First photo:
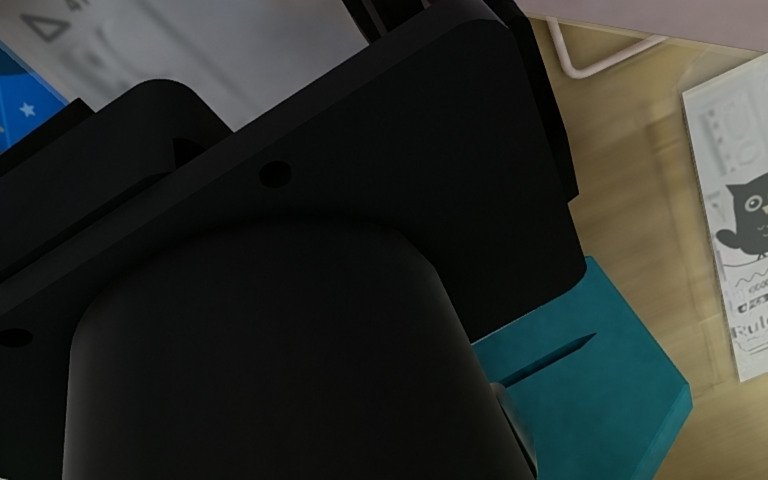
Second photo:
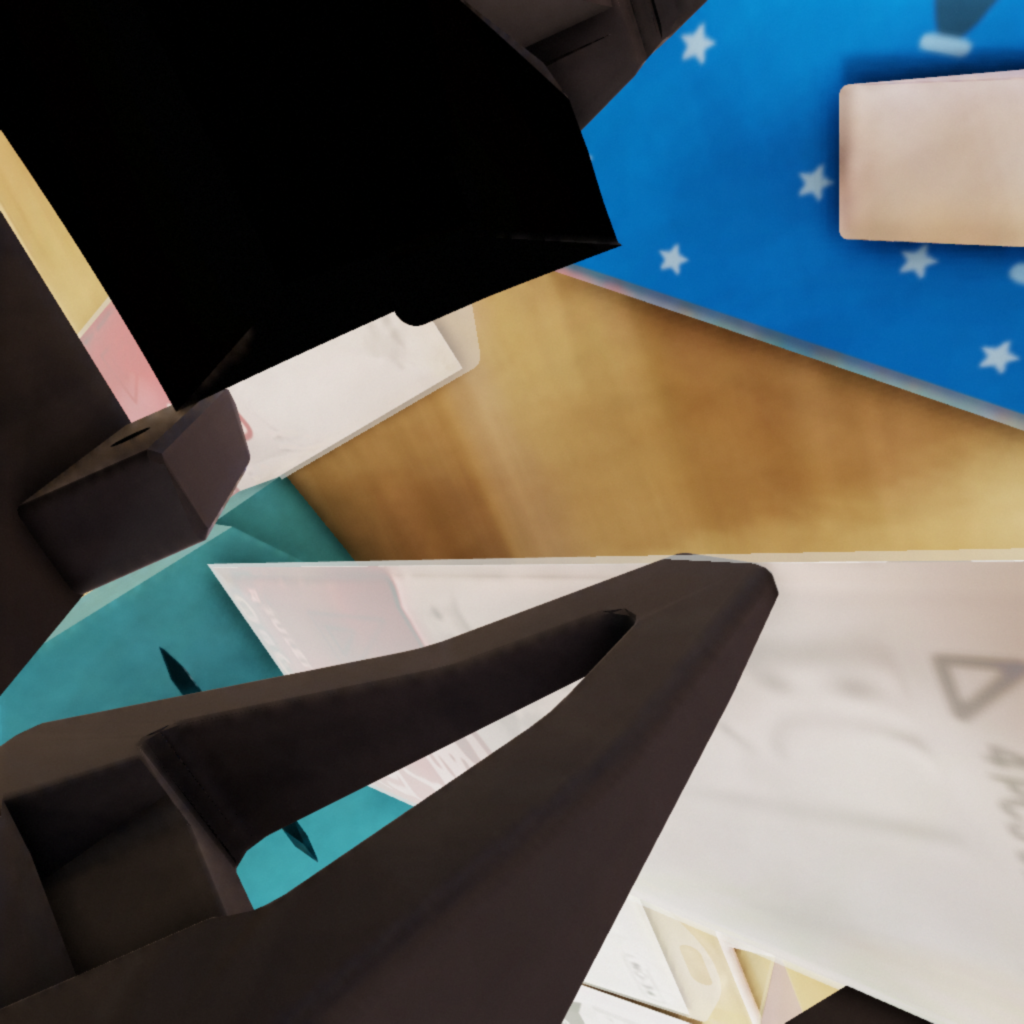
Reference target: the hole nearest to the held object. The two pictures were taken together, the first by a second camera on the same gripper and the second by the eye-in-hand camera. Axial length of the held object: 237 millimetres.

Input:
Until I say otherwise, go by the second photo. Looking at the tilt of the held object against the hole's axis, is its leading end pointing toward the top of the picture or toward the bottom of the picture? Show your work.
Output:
Leading end at (285, 678)
50 mm back along its center line: (363, 698)
If it were straight, that would be at (342, 717)
The difference has a component of 16.0 px toward the top of the picture
At about 3.98 px/mm, that's 16.0 / 3.98 = 4.0 mm
Its back end leans asin(4.0 / 50) = 5° that way, so its leading end points toward the bottom of the picture
Answer: Down
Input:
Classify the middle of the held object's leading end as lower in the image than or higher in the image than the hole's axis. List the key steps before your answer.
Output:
Leading end at (285, 678), hole at (242, 760)
Gap along the axis ≈ 1.4 mm
Pushed straight in, it lands at (284, 677)
Its miss has a component of 77.3 px toward the top of the picture
Scale that way ≈ 3.32 px/mm
Offset = 77.3 / 3.32 = 23.3 mm
Answer: Higher
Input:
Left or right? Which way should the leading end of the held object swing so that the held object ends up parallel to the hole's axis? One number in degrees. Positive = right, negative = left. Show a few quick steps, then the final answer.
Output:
Leading end at (285, 678)
50 mm back along its center line: (363, 698)
If it were straight, that would be at (342, 717)
The difference has a component of 22.5 px right
At about 3.87 px/mm, that's 22.5 / 3.87 = 5.8 mm
Its back end leans asin(5.8 / 50) = 7° that way, so its leading end points left
Answer: 7
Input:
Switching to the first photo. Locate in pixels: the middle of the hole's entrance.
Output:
(510, 380)
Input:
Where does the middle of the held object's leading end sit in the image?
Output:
(463, 350)
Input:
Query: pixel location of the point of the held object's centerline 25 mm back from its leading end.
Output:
(440, 323)
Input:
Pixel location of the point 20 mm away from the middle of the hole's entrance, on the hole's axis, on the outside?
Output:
(496, 364)
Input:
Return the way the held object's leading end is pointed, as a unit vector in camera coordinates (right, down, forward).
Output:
[0.50, 0.60, 0.63]
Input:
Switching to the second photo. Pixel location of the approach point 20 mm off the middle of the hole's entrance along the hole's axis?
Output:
(259, 781)
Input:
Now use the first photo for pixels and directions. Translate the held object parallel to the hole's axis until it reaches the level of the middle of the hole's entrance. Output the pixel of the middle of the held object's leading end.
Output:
(464, 351)
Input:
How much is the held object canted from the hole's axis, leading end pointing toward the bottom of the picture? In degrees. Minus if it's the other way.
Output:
8
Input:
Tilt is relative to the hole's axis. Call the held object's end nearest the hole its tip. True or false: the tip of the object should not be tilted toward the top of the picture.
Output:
False
